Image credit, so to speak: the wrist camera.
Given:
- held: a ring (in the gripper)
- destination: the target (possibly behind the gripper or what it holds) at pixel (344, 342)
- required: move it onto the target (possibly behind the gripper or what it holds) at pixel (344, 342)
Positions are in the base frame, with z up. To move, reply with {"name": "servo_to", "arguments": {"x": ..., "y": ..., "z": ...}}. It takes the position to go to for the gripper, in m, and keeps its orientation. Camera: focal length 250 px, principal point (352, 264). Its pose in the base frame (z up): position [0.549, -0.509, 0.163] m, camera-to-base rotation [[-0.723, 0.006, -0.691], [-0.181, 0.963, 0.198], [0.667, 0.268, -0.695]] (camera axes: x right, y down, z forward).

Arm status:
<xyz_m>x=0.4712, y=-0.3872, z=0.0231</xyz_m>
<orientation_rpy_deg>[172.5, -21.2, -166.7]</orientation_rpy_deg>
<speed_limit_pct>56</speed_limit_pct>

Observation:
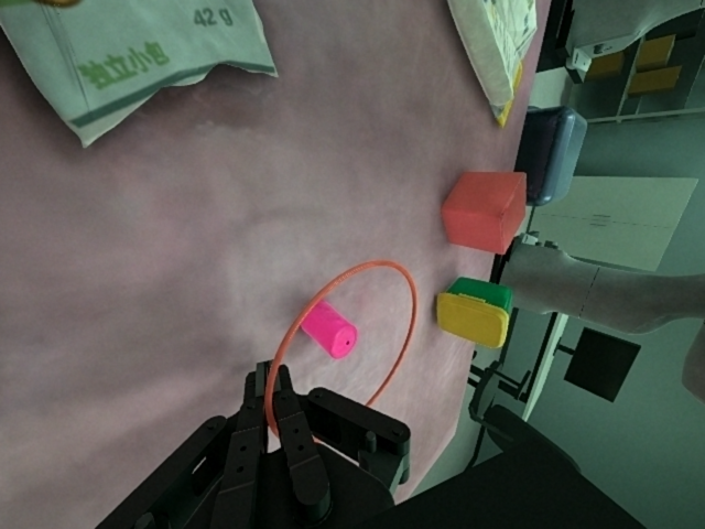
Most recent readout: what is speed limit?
56%
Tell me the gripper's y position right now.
-0.3872 m
